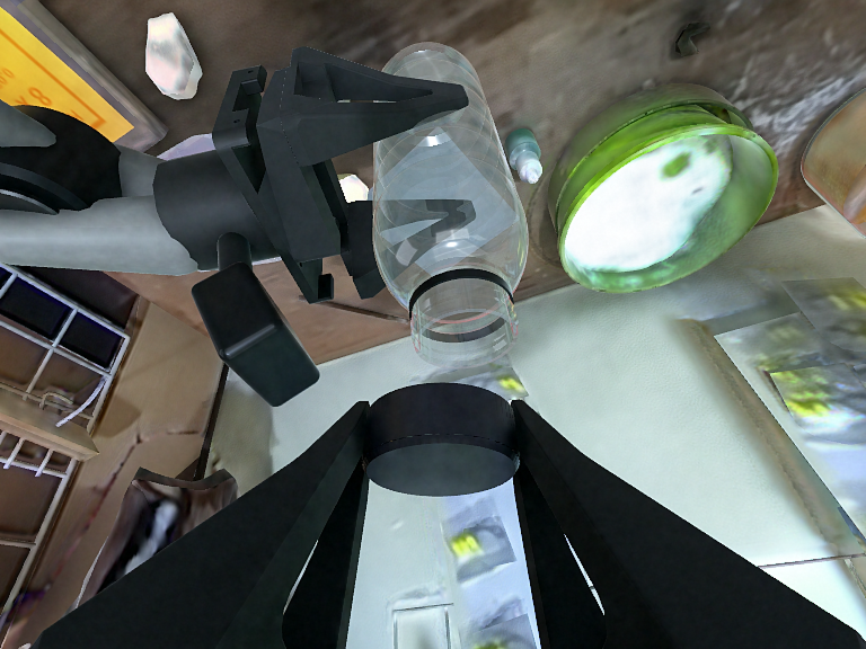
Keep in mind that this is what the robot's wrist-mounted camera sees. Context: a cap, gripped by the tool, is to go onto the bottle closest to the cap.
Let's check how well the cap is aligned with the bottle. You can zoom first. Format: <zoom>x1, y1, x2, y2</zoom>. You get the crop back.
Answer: <zoom>220, 170, 670, 620</zoom>
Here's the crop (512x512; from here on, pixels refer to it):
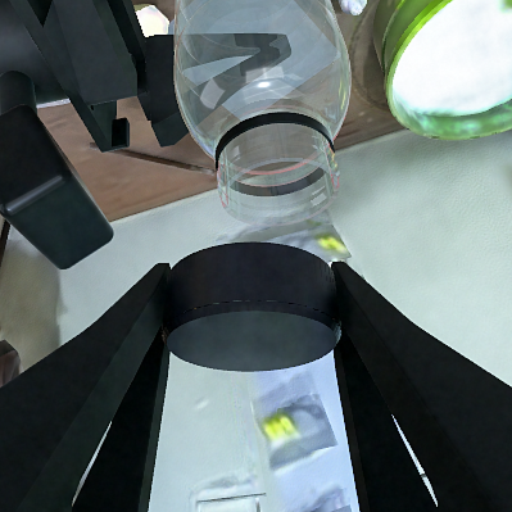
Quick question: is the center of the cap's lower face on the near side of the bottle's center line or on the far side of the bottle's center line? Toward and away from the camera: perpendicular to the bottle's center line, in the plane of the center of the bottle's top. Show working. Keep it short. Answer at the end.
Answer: Leading end at [250, 285], bottle at [280, 195]
Gap along the axis ≈ 36.2 mm
Pushed straight on, it lands at [238, 163]
Its miss has a component of 37.0 px to the near side
Scale that way ≈ 2.02 px/mm
Offset = 37.0 / 2.02 = 18.3 mm
So: near side
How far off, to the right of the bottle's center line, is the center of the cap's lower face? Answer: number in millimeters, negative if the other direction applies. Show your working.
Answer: Leading end at [250, 285], bottle at [280, 195]
Gap along the axis ≈ 36.2 mm
Pushed straight on, it lands at [238, 163]
Its miss has a component of 36.8 px left
Scale that way ≈ 3.41 px/mm
Offset = 36.8 / 3.41 = 10.8 mm
So: -10.8
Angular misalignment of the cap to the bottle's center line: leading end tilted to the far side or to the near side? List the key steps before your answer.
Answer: If it were straight, the cap would be seen about 66° from end-on
It's seen about 64° from end-on
Its back end leans 66 - 64 = 2° to the near side, so its leading end points to the far side
So: far side
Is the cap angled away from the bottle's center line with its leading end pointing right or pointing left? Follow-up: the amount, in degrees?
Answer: right, 4°
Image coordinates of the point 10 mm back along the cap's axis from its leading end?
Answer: [251, 327]
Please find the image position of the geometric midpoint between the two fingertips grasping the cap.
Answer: [250, 281]
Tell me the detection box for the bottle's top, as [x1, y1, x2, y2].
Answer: [221, 158, 339, 226]
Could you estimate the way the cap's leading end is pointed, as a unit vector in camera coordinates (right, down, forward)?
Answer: [-0.01, -0.78, 0.63]
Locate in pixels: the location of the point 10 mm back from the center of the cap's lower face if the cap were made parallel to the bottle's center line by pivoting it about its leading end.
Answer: [254, 327]
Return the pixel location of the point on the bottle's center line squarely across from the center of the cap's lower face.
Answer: [297, 309]
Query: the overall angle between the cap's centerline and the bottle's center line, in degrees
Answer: 4°
